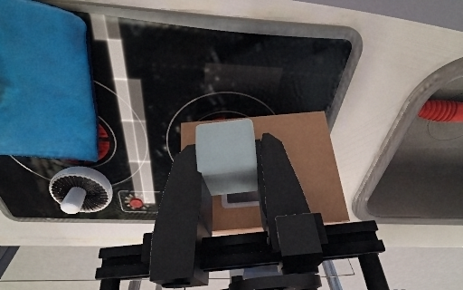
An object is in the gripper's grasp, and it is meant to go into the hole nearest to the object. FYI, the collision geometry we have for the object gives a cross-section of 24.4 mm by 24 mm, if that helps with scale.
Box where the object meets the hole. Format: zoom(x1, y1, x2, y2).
zoom(150, 90, 320, 260)
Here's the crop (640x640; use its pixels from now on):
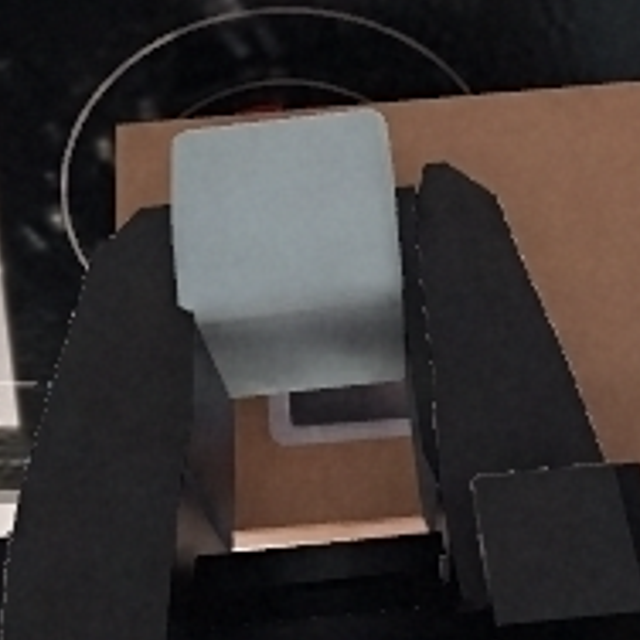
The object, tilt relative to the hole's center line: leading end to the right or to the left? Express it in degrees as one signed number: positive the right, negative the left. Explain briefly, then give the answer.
Leading end at [305, 303]
20 mm back along its center line: [286, 225]
If it were straight, that would be at [298, 248]
The difference has a component of 11.6 px to the left
At about 9.18 px/mm, that's 11.6 / 9.18 = 1.3 mm
Its tail end leans asin(1.3 / 20) = 4° that way, so its leading end points to the right
=> +4
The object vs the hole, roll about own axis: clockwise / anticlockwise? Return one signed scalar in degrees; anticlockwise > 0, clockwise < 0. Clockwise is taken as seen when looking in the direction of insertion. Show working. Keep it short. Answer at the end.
Across its leading end, its midline runs from [210, 313] to [400, 293]
Matched to the hole, that would run from [210, 313] to [400, 293]
So it's rolled about 0°
=> 0
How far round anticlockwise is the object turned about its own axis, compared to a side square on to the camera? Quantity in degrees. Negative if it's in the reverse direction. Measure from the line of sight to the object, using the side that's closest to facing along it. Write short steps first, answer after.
Across its leading end, its midline runs from [210, 313] to [400, 293]
Square to the camera, that would run from [212, 326] to [398, 281]
So it's rolled about 8° clockwise
=> -8
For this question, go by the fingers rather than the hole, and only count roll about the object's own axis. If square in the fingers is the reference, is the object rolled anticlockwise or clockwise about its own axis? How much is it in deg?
0°
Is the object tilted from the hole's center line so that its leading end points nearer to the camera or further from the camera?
Nearer
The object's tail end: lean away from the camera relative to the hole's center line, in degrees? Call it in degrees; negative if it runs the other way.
+8
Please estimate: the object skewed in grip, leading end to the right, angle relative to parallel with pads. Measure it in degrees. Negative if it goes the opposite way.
0
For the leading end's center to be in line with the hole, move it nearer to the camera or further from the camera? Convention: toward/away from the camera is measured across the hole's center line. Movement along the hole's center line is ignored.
Further
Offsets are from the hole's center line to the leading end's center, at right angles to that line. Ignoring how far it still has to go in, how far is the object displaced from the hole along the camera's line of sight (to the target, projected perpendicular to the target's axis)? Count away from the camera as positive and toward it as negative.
-4.2 mm
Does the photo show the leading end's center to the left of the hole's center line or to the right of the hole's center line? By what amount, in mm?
Left, 9.2 mm
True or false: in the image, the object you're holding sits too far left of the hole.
True
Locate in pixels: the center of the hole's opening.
[372, 329]
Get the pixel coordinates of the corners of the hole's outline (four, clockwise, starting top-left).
[275, 252], [452, 237], [476, 412], [286, 428]
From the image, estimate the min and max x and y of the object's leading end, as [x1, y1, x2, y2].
[208, 211, 412, 403]
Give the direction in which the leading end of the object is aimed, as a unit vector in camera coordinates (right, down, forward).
[0.10, 0.51, 0.86]
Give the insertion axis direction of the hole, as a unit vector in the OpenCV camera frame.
[0.04, 0.38, 0.92]
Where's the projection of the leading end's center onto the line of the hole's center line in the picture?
[377, 270]
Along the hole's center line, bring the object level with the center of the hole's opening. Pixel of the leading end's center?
[312, 357]
